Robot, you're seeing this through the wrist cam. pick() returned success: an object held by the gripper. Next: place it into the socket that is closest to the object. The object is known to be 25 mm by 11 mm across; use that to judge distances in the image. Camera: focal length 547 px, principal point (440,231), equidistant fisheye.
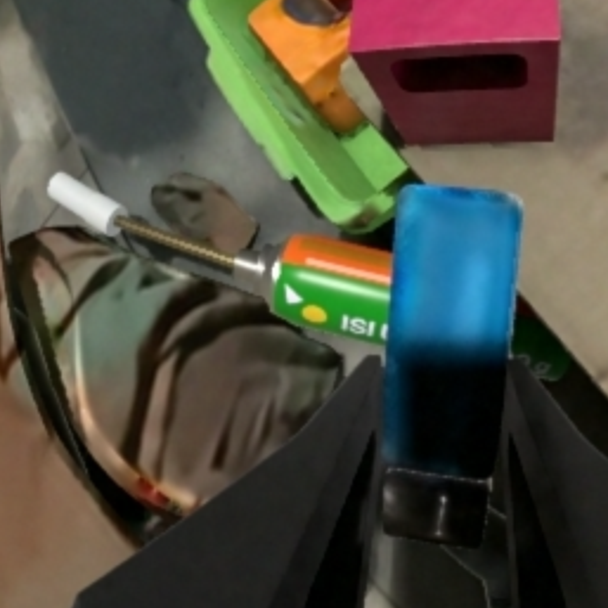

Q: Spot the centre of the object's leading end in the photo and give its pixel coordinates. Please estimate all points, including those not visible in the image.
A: (462,188)

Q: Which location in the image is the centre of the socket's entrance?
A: (460,74)

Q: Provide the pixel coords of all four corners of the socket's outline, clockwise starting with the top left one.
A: (385,60), (527,53), (528,88), (403,93)

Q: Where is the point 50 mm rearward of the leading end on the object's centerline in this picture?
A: (441,427)

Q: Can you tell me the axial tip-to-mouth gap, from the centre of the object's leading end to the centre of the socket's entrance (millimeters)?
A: 28 mm

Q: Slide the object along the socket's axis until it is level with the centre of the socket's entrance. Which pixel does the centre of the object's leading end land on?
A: (464,66)

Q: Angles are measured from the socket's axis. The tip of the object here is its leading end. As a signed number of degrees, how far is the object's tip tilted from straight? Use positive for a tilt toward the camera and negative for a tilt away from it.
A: +13°

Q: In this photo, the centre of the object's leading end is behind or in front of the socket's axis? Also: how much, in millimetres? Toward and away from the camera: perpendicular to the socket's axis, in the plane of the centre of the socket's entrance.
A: in front, 4 mm

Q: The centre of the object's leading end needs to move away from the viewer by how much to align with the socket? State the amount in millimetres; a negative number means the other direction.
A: 4

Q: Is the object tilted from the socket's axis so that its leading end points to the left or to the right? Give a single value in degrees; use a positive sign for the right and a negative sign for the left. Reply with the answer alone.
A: 4

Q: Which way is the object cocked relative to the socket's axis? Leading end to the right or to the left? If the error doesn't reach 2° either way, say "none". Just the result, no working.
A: right

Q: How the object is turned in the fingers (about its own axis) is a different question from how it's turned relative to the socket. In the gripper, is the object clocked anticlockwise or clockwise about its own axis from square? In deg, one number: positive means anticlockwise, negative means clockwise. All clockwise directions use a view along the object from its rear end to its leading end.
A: 8
